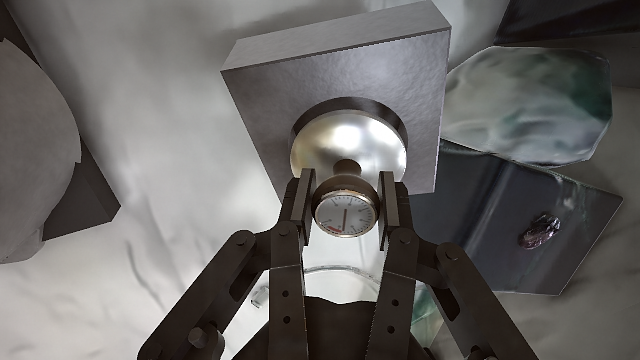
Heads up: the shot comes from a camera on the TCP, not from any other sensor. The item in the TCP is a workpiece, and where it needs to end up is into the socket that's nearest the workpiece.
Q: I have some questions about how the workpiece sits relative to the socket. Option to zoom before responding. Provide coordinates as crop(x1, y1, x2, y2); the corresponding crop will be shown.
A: crop(250, 40, 490, 280)
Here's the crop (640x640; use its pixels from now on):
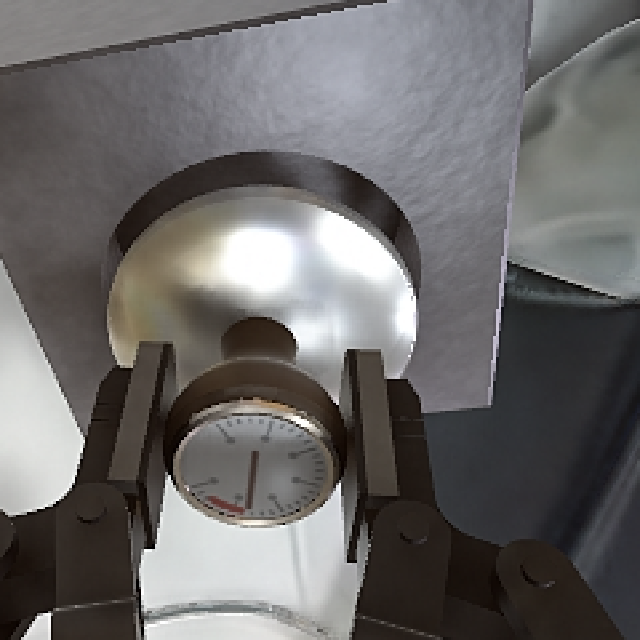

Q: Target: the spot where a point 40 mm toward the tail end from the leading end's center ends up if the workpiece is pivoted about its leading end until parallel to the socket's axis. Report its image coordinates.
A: (266, 460)

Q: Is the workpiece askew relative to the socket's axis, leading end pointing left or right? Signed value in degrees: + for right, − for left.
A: 3

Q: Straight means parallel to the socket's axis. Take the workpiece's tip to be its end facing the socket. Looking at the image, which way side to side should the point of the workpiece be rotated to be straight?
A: Left

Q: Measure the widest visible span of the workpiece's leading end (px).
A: 308 px

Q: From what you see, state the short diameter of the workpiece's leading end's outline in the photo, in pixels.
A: 252 px

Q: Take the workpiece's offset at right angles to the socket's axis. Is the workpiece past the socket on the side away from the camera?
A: Yes

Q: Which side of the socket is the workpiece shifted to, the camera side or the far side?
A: The far side, 4 mm.

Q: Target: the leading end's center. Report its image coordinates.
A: (259, 327)

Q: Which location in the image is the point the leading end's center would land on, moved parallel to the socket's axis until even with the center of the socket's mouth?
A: (258, 304)

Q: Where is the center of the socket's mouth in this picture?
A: (259, 292)

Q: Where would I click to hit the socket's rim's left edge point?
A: (103, 302)

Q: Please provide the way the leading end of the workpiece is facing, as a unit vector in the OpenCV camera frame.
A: [0.10, -0.62, 0.78]

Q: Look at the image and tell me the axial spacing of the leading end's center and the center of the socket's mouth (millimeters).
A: 8 mm

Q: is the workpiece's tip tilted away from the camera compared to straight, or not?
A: yes

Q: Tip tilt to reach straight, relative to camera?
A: 8° toward the camera.
